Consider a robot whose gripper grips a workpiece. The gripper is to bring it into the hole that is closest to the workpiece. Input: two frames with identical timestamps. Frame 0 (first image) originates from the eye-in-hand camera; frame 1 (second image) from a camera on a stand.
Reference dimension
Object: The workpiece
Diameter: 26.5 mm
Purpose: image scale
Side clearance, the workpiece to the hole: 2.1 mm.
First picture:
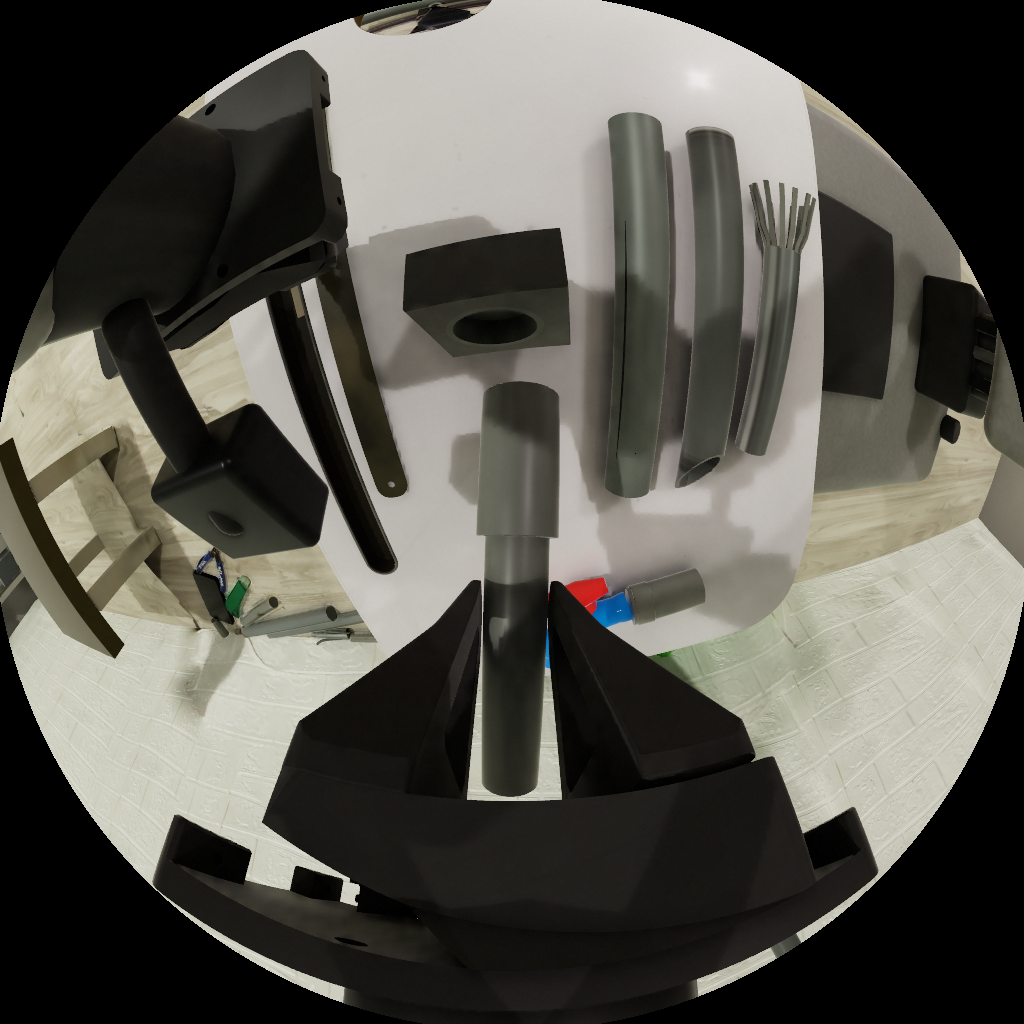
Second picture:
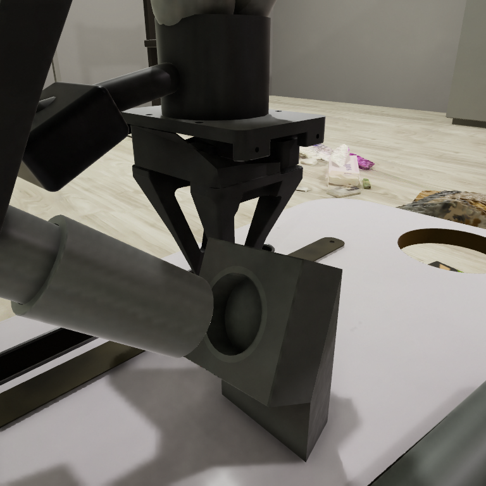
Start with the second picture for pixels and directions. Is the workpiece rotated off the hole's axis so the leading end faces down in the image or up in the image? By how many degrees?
12° down

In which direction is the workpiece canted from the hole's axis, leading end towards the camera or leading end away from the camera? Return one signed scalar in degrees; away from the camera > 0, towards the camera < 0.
0

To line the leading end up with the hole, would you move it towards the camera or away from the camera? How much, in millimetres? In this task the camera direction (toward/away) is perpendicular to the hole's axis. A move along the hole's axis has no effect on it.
7.4 mm away

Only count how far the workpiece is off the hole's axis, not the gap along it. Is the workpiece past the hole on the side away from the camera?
No
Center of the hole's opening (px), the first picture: (495, 328)
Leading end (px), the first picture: (521, 397)
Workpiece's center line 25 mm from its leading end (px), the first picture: (519, 467)
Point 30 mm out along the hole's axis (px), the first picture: (499, 406)
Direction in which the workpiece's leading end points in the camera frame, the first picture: [0.03, -0.99, 0.10]
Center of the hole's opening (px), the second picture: (231, 313)
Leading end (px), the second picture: (184, 315)
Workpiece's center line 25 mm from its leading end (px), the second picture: (117, 291)
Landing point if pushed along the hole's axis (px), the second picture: (244, 321)
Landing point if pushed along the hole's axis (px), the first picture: (516, 327)

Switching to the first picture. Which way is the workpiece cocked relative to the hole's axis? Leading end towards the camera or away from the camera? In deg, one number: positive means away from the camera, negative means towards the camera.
11

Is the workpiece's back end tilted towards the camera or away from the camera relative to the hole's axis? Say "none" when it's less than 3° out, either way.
Towards

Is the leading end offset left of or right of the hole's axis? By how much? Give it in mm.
7.8 mm right

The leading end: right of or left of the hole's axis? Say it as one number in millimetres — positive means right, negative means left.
7.8
